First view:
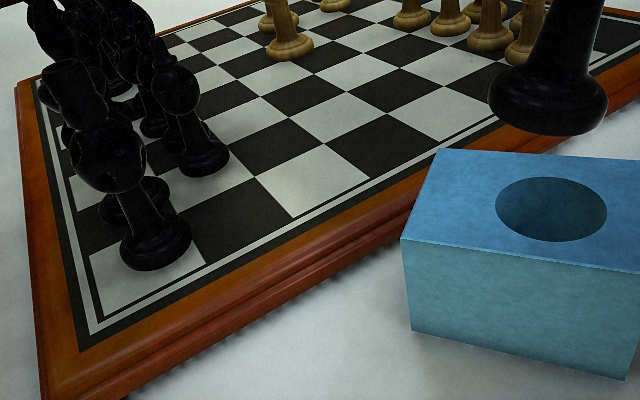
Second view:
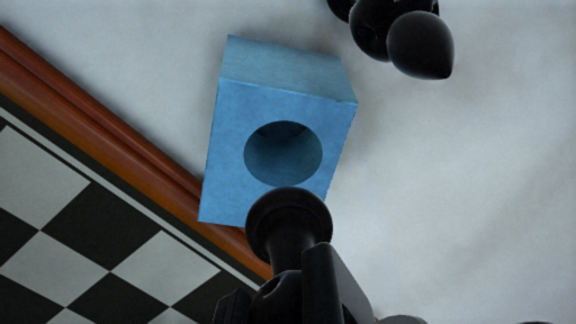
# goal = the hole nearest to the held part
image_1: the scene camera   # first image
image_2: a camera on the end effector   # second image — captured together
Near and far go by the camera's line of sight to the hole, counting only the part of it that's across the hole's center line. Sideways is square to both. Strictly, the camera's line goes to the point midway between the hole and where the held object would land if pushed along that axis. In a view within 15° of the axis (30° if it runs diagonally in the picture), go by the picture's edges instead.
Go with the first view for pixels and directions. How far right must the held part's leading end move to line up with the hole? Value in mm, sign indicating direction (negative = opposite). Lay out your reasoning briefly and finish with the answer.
Leading end at x=541, y=109, hole at x=548, y=206
Gap along the axis ≈ 31.0 mm
Pushed straight in, it lands at x=532, y=208
Its miss has a component of 16.5 px left
Scale that way ≈ 3.93 px/mm
Offset = 16.5 / 3.93 = 4.2 mm
Answer: +4.2

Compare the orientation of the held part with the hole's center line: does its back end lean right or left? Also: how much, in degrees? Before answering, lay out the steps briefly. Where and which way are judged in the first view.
Leading end at x=541, y=109
20 mm back along its center line: x=569, y=26
If it were straight, that would be at x=549, y=27
The difference has a component of 19.7 px right
At about 5.17 px/mm, that's 19.7 / 5.17 = 3.8 mm
Its back end leans asin(3.8 / 20) = 11° that way, so its leading end points left
Answer: 11° right
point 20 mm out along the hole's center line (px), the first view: x=556, y=146
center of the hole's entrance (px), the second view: x=283, y=155
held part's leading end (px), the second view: x=288, y=223
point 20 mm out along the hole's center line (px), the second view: x=285, y=189
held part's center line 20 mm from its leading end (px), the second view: x=291, y=262
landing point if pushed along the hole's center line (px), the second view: x=284, y=165

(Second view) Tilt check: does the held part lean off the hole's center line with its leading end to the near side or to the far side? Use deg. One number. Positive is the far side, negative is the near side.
+11

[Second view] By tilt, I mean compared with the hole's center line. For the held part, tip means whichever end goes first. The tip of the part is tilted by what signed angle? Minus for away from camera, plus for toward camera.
-11°
